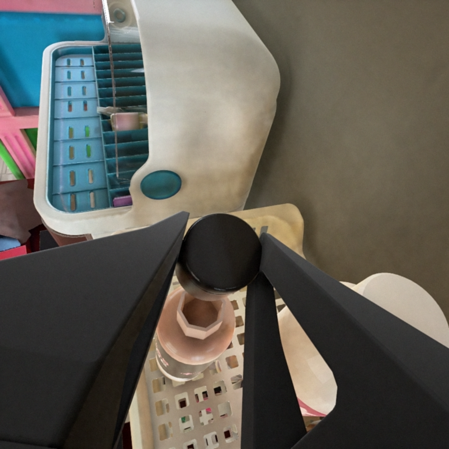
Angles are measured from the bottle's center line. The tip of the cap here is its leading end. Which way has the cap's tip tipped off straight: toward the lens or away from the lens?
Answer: Away from the lens, by 10°.
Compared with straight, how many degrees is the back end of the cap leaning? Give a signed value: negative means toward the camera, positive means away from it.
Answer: -10°
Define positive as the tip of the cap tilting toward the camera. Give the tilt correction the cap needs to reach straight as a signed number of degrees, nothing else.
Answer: 10
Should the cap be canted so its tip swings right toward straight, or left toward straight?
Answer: Right
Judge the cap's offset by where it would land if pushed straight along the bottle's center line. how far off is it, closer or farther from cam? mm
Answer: farther, 7.3 mm
